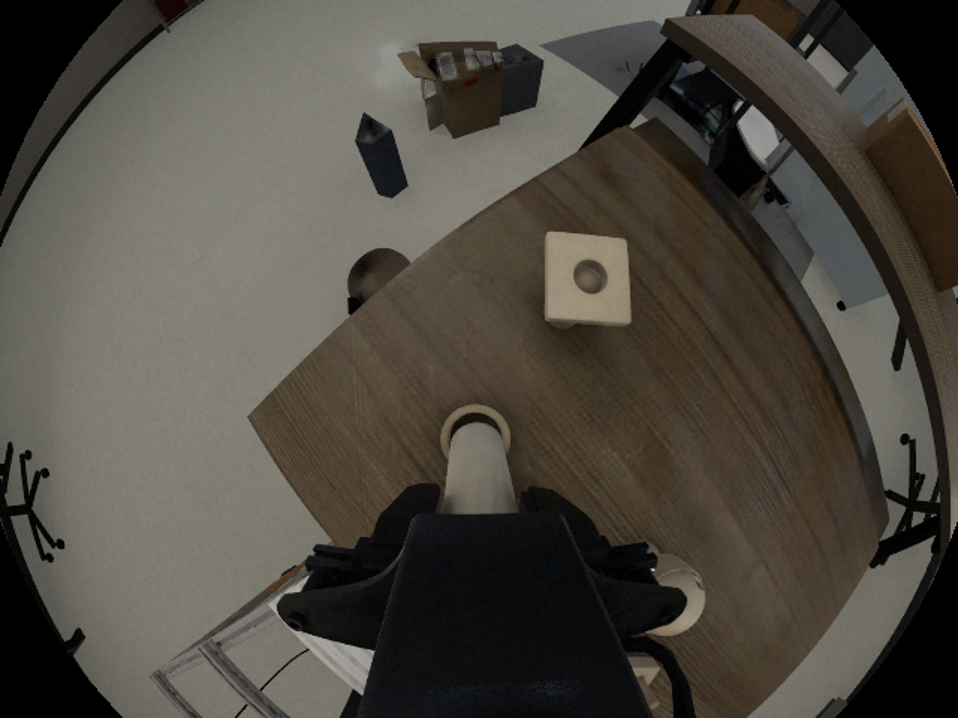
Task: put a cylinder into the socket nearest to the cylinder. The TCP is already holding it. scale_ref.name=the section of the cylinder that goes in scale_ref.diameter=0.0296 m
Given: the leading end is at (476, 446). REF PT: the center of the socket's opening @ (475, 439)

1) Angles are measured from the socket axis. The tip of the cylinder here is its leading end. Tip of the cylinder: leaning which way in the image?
Left
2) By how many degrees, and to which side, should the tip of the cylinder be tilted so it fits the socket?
2° to the right
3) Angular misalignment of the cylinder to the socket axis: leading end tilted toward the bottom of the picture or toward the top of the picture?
Up
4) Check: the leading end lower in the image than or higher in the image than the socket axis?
Lower
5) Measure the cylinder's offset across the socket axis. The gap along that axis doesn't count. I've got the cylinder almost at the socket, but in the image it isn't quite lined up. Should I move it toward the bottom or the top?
top
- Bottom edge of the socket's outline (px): (475, 466)
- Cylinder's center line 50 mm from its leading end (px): (481, 492)
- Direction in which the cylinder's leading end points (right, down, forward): [-0.05, -0.17, 0.98]
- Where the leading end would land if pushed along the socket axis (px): (476, 445)
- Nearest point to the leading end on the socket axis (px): (475, 440)
